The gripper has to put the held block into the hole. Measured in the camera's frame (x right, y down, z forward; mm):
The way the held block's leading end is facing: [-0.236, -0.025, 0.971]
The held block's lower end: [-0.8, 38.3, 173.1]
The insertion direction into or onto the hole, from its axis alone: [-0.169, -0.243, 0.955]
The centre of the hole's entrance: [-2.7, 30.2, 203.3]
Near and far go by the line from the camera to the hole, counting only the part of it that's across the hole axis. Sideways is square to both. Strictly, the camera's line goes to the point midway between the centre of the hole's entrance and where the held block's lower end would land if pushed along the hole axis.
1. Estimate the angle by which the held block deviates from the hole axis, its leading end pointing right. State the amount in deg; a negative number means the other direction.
-8
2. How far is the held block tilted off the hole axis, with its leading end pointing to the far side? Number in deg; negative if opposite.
+10
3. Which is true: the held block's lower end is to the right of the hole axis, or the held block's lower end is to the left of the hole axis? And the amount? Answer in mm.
left, 3 mm
